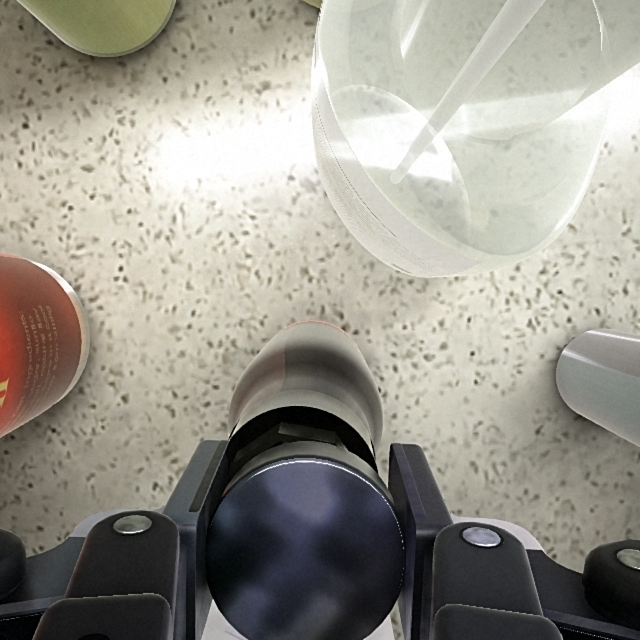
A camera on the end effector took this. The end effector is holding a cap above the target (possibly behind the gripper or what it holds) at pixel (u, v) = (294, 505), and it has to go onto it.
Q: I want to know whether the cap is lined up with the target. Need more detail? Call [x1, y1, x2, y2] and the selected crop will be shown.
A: [180, 320, 500, 640]
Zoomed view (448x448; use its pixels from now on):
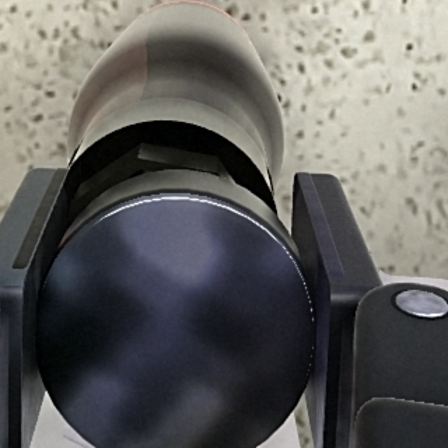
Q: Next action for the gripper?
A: Tilt the cap's tail end 2.9 deg away from the camera, pivoting on its leading end. Move the cap 2.7 mm left and 3.3 mm toward the camera. Then push it straight on.
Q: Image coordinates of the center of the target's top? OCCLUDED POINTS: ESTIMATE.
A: (160, 260)
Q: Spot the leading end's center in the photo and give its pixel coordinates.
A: (177, 295)
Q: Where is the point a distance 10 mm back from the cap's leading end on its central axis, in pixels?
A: (175, 326)
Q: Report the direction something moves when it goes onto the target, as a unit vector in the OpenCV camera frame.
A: [0.01, -0.07, 1.00]
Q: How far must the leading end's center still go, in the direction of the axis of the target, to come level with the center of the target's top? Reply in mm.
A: 2.9 mm
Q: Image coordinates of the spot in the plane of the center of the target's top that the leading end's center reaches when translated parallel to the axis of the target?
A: (178, 286)
